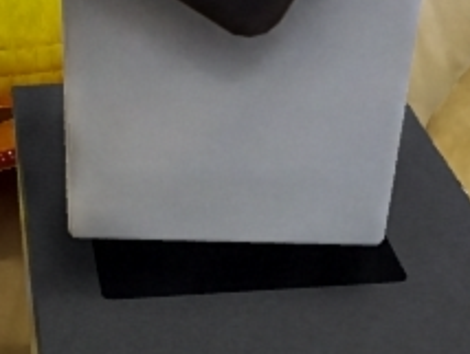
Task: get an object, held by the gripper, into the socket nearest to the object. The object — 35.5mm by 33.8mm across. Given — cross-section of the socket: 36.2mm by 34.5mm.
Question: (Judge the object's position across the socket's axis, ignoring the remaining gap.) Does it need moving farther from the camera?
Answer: Yes.

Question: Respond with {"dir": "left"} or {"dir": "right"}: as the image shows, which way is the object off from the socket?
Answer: {"dir": "left"}

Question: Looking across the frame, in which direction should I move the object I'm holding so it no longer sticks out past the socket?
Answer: To the right.

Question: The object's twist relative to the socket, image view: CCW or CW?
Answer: CW

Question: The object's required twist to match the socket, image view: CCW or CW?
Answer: CCW
